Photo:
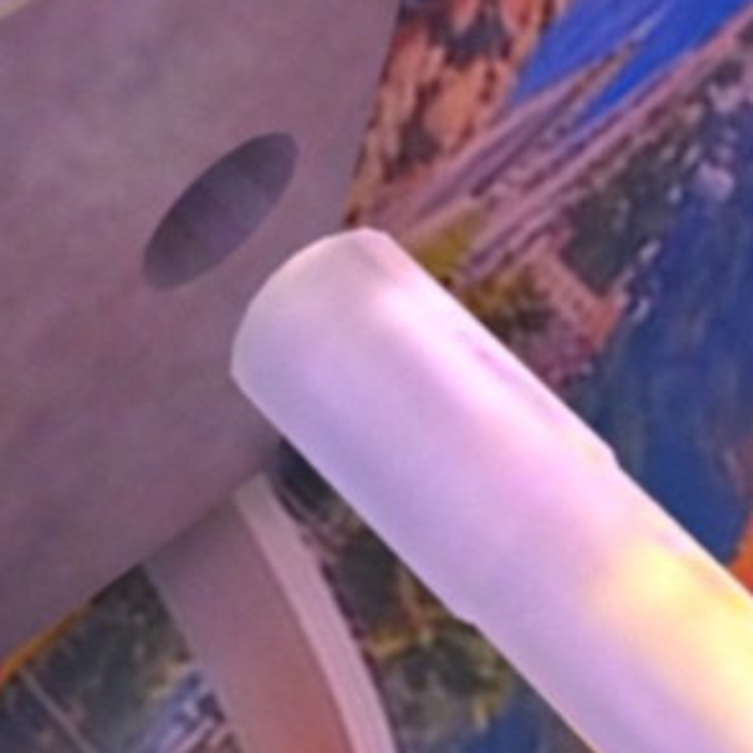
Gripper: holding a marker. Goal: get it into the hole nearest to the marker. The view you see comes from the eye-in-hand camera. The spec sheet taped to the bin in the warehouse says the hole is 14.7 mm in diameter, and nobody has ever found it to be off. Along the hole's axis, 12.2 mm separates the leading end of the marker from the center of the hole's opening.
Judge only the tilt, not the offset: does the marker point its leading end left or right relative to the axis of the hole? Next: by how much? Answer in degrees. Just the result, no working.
0 deg
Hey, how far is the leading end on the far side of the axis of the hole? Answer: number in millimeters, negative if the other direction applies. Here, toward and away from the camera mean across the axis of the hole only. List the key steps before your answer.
Leading end at [302, 300], hole at [220, 212]
Gap along the axis ≈ 12.2 mm
Pushed straight in, it lands at [182, 179]
Its miss has a component of 49.8 px toward the camera
Scale that way ≈ 5.56 px/mm
Offset = 49.8 / 5.56 = 9.0 mm
Answer: -9.0
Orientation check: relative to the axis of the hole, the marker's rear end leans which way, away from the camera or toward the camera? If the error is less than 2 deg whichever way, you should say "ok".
Toward
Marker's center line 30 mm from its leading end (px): [619, 616]
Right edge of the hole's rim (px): [295, 137]
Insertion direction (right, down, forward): [-0.68, -0.62, 0.39]
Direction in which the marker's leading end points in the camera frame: [-0.64, -0.57, 0.52]
